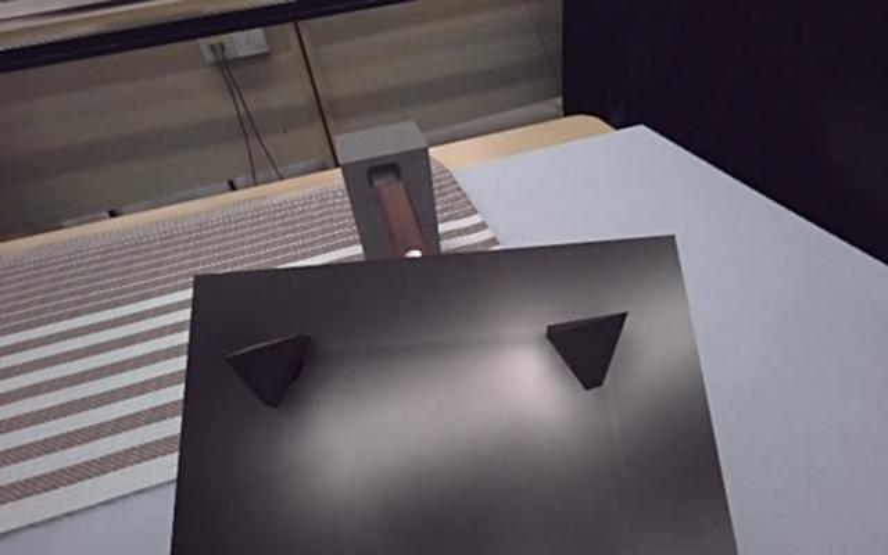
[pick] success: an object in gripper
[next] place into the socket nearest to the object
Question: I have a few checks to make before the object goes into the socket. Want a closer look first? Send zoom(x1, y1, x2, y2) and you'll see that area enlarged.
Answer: zoom(310, 110, 460, 260)
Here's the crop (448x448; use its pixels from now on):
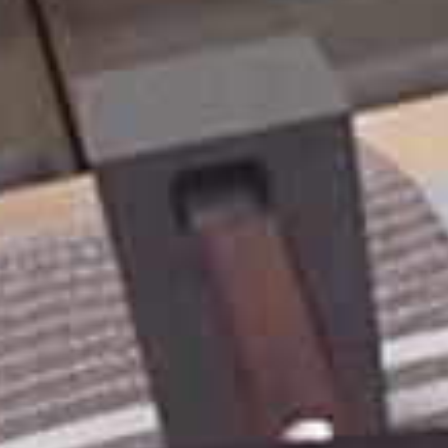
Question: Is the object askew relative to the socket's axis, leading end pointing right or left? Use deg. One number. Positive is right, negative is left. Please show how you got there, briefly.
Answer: Leading end at [240, 245]
50 mm back along its center line: [297, 418]
If it were straight, that would be at [300, 414]
The difference has a component of 3.5 px left
At about 7.2 px/mm, that's 3.5 / 7.2 = 0.5 mm
Its back end leans asin(0.5 / 50) = 1° that way, so its leading end points right
Final answer: 1
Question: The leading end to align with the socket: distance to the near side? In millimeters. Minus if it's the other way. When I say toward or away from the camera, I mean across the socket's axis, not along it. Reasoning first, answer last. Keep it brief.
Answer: Leading end at [240, 245], socket at [222, 194]
Gap along the axis ≈ 28.3 mm
Pushed straight in, it lands at [215, 174]
Its miss has a component of 21.0 px to the near side
Scale that way ≈ 5.07 px/mm
Offset = 21.0 / 5.07 = 4.1 mm
Final answer: -4.1
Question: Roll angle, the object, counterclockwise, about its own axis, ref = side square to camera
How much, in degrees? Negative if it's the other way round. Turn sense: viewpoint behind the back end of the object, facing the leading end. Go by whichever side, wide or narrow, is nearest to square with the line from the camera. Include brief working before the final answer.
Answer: Across its leading end, its midline runs from [197, 255] to [283, 236]
Square to the camera, that would run from [198, 259] to [282, 232]
So it's rolled about 6° clockwise
Final answer: -6
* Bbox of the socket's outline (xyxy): [173, 160, 270, 227]
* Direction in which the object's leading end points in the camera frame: [-0.25, -0.62, 0.74]
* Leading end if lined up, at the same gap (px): [248, 266]
